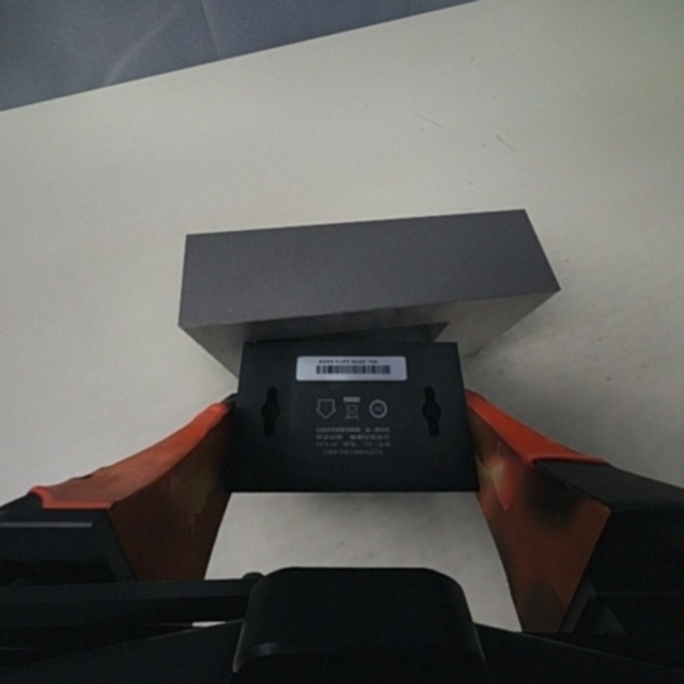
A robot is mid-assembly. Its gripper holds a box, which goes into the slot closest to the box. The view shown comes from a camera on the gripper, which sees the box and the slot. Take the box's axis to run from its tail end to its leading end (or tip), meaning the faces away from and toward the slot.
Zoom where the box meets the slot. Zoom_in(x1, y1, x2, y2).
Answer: zoom_in(160, 220, 550, 610)
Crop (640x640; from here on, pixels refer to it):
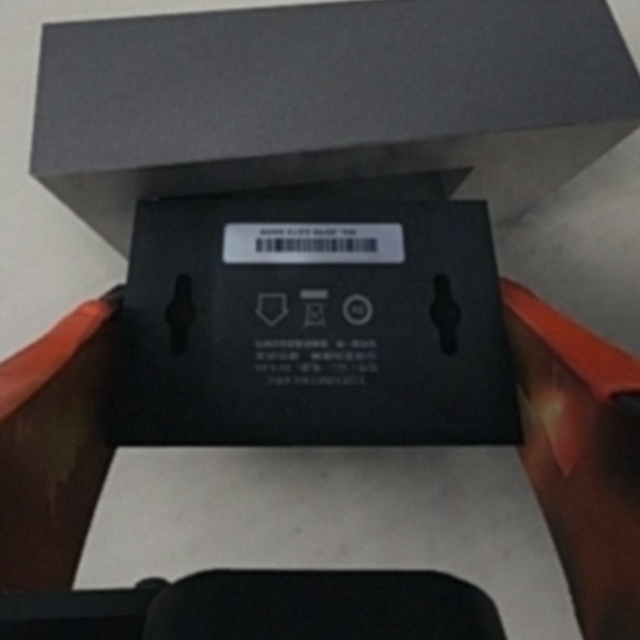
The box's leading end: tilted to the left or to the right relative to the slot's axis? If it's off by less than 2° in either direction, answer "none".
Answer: Right
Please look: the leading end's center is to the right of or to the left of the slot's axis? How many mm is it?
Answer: 0 mm
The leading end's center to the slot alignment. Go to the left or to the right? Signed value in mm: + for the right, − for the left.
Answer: 0
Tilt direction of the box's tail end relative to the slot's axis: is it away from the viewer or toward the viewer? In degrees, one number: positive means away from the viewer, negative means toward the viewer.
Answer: -1
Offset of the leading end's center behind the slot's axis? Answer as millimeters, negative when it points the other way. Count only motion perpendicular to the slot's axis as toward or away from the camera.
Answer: -2
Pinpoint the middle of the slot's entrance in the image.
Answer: (307, 201)
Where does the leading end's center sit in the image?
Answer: (310, 216)
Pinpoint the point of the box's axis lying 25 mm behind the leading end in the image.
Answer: (312, 316)
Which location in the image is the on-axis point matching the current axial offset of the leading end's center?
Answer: (309, 219)
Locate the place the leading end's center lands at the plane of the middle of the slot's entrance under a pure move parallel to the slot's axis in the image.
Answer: (308, 198)
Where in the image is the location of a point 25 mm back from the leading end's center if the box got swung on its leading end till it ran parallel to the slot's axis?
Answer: (324, 315)
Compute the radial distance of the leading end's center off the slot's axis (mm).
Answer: 2
